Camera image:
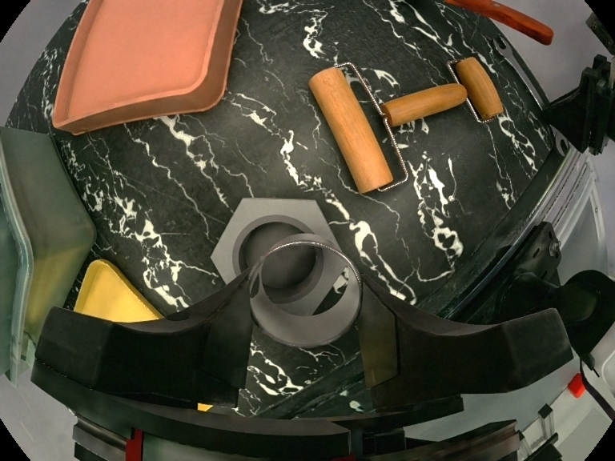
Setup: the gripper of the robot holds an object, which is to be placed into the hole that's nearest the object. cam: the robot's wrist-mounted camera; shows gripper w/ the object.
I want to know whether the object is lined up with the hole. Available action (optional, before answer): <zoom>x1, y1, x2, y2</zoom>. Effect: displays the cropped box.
<zoom>220, 140, 470, 390</zoom>
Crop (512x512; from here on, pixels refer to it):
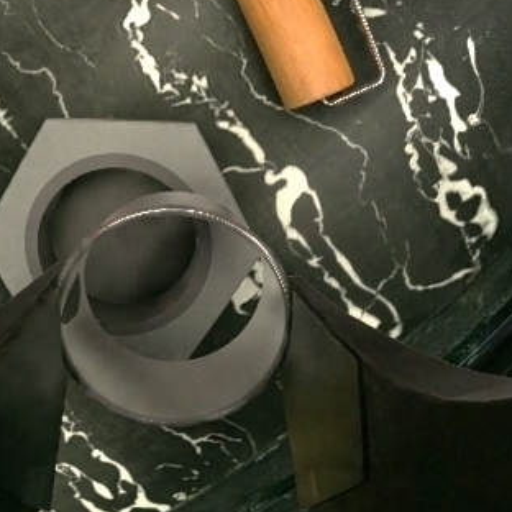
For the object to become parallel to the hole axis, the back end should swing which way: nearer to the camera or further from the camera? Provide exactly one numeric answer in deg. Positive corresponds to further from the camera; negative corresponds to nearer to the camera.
0
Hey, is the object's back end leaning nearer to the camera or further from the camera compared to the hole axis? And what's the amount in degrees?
0°
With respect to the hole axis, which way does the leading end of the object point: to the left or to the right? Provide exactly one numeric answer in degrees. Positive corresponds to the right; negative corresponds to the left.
0
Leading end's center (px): [173, 281]
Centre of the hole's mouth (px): [116, 248]
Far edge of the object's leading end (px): [153, 360]
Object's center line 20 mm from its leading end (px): [173, 305]
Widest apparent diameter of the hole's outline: 162 px
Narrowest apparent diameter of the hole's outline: 154 px
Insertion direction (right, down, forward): [0.00, -0.14, 0.99]
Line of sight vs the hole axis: 17°
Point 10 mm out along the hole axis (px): [112, 256]
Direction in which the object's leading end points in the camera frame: [-0.01, -0.14, 0.99]
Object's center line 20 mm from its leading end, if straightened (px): [172, 305]
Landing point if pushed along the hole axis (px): [174, 257]
